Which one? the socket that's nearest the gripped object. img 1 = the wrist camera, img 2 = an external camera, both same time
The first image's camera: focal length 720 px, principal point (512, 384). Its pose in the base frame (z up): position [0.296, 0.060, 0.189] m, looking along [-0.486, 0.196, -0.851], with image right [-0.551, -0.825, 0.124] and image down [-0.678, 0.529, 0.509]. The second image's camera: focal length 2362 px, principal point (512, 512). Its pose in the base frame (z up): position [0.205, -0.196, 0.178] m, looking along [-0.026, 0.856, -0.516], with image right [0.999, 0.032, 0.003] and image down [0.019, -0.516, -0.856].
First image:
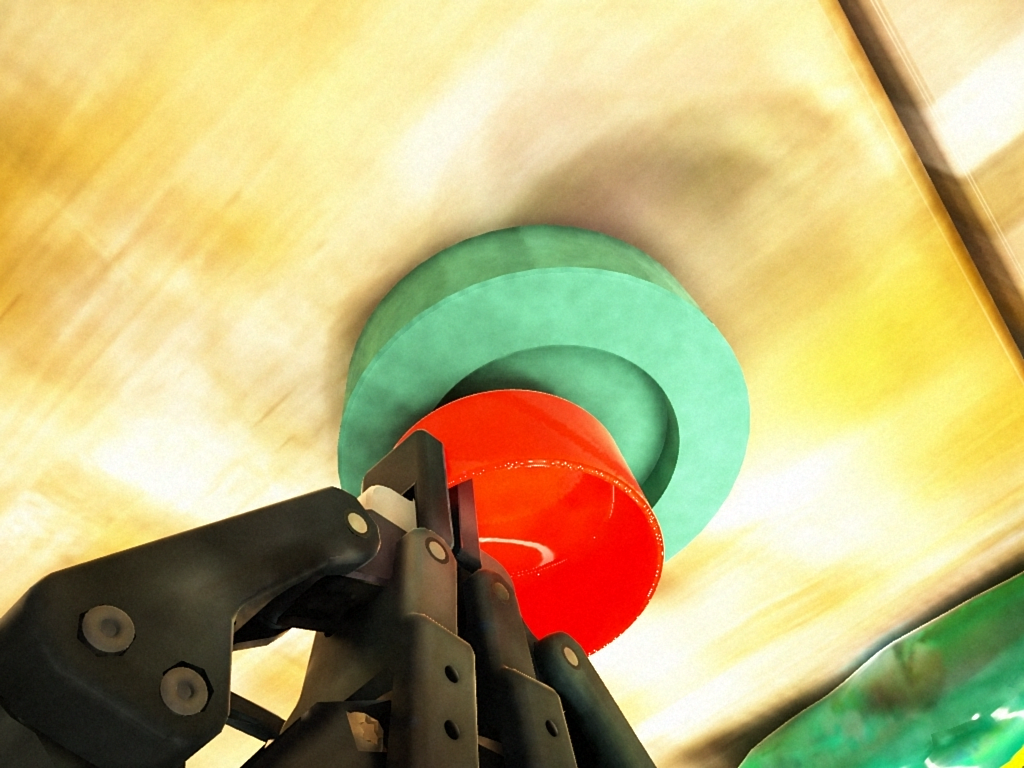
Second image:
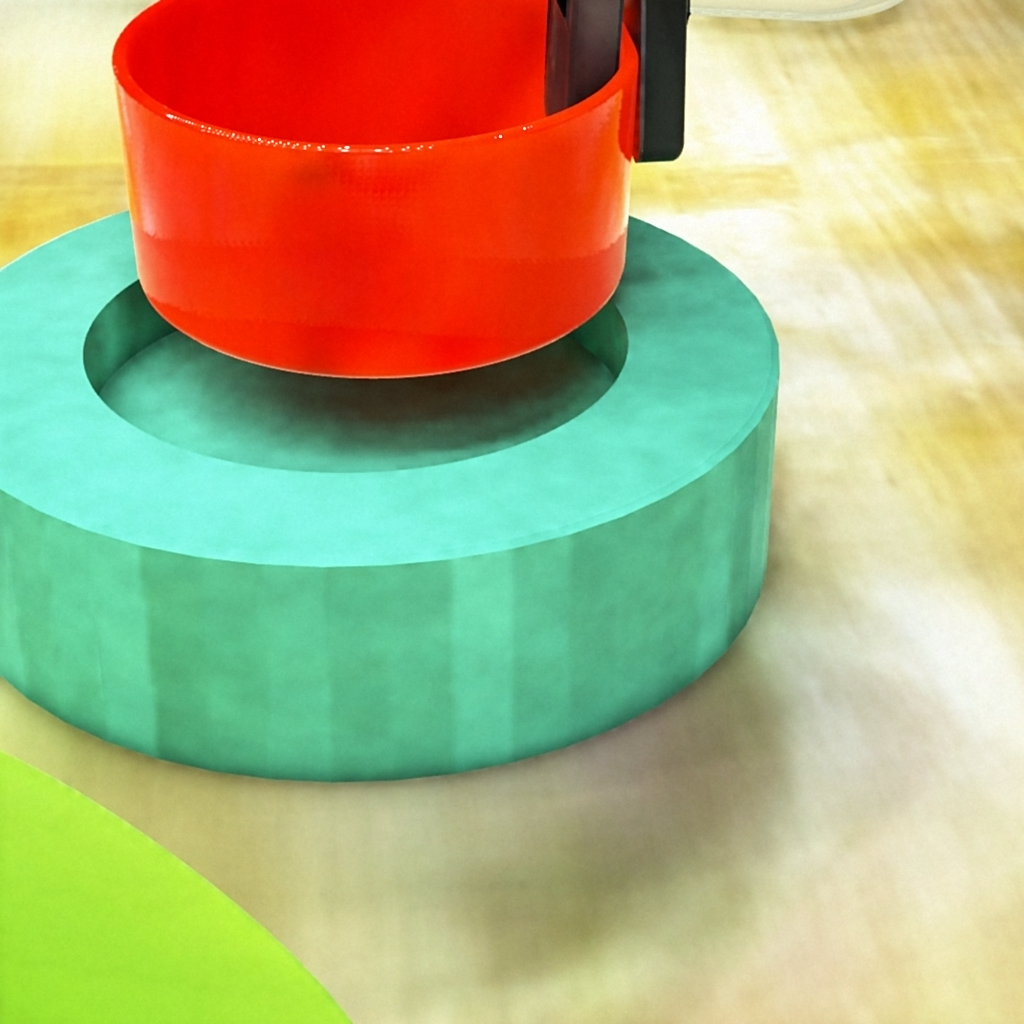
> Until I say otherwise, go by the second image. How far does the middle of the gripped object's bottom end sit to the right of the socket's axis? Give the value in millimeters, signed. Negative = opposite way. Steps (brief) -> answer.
Leading end at (382, 265), socket at (357, 337)
Gap along the axis ≈ 3.8 mm
Pushed straight in, it lands at (383, 289)
Its miss has a component of 27.5 px right
Scale that way ≈ 6.9 px/mm
Offset = 27.5 / 6.9 = 4.0 mm
Answer: 4.0

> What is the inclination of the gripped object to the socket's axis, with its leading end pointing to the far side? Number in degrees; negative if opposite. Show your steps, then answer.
Leading end at (382, 265)
30 mm back along its center line: (376, 73)
If it were straight, that would be at (377, 71)
The difference has a component of 2.0 px to the near side
At about 2.54 px/mm, that's 2.0 / 2.54 = 0.8 mm
Its rear end leans asin(0.8 / 30) = 2° that way, so its leading end points to the far side
Answer: 2

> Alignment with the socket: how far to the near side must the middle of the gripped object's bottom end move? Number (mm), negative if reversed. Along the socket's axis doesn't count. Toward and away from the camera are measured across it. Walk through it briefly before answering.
The second image: leading end at (382, 265), socket at (357, 337)
The first image: leading end at (502, 493), socket at (549, 463)
Let g be the gap along the axis, d the offset away from the second image's camera, and s the offset to the right in the second image
s ≈ 4.0 mm
In the second image it looks 10.3 mm out along the axis: 0.89 g + 0.45 d = 10.3
In the first image it looks -15.6 mm across the axis (right is positive): -0.9 d - 0.43 s = -15.6
Solving: g = 3.8 mm, d = 15.4 mm
Answer: 15.4
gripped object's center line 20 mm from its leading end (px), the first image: (512, 541)
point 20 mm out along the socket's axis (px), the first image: (562, 508)
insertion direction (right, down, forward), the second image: [0.00, 0.86, 0.52]
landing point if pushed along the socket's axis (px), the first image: (500, 485)

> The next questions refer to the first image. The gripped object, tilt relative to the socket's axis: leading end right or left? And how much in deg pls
1 degree left

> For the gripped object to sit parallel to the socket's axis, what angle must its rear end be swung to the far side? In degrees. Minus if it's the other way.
1

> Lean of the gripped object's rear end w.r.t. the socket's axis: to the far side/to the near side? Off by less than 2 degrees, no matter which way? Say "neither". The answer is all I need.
neither

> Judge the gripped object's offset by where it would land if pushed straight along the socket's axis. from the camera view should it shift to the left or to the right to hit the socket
to the right
